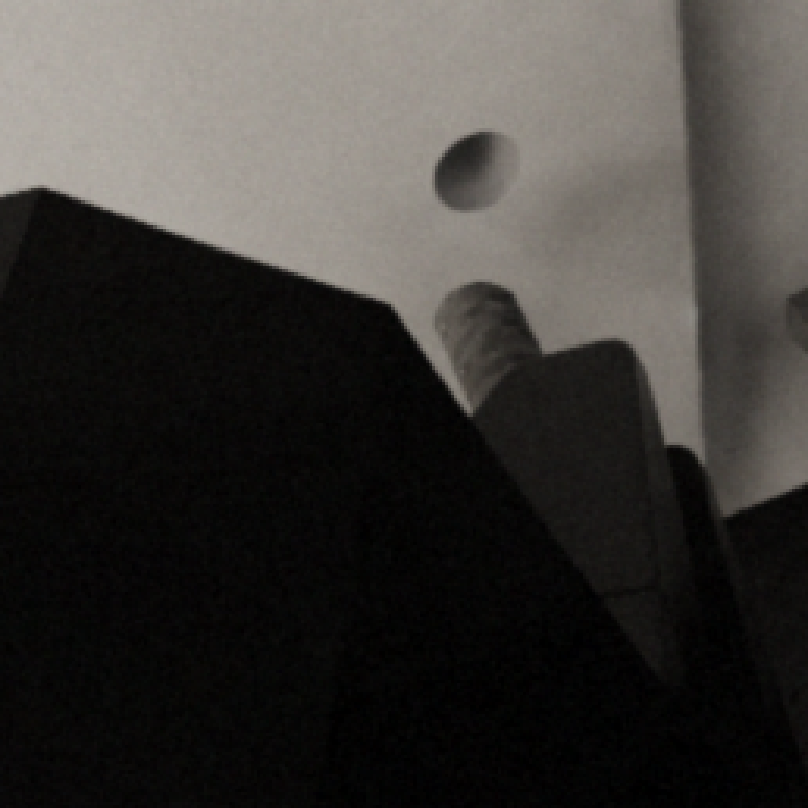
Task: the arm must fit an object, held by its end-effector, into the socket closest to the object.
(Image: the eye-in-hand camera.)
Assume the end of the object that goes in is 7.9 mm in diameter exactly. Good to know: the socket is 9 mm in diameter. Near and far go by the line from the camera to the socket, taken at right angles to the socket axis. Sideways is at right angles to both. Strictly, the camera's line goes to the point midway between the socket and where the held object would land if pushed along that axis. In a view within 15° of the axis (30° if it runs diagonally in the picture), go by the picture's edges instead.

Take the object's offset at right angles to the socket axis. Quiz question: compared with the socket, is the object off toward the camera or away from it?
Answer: Away from it
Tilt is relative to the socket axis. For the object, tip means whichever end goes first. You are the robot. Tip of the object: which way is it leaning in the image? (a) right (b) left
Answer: a
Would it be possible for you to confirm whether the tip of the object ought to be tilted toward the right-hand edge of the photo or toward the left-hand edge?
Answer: It ought to be tilted toward the left-hand edge.
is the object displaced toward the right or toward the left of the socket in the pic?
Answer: toward the left
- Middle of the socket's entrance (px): (479, 172)
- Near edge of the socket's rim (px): (458, 142)
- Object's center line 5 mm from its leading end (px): (490, 345)
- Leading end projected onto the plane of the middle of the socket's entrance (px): (428, 242)
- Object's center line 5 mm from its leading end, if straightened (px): (495, 342)
